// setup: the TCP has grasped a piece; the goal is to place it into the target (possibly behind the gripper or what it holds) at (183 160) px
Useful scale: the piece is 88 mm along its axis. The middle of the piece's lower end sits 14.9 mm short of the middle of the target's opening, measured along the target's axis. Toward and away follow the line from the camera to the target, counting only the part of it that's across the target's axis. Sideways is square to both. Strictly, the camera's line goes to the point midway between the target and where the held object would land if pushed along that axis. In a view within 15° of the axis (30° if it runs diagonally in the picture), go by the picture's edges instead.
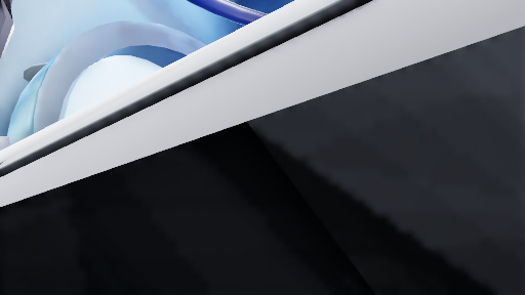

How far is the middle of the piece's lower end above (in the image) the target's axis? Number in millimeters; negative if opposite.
-2.4

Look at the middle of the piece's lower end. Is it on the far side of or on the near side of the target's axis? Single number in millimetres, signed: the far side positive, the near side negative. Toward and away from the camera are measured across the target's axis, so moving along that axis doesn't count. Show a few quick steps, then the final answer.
Leading end at (164, 182), target at (183, 160)
Gap along the axis ≈ 14.9 mm
Pushed straight in, it lands at (126, 202)
Its miss has a component of 70.4 px to the near side
Scale that way ≈ 3.33 px/mm
Offset = 70.4 / 3.33 = 21.1 mm
Answer: -21.1

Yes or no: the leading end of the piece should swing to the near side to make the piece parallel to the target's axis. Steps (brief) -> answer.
Leading end at (164, 182)
10 mm back along its center line: (202, 166)
If it were straight, that would be at (193, 167)
The difference has a component of 9.1 px to the far side
At about 3.69 px/mm, that's 9.1 / 3.69 = 2.5 mm
Its rear end leans asin(2.5 / 10) = 14° that way, so its leading end points to the near side
Answer: No
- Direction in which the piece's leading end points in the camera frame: [-0.83, 0.34, 0.44]
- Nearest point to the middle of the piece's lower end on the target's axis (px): (221, 139)
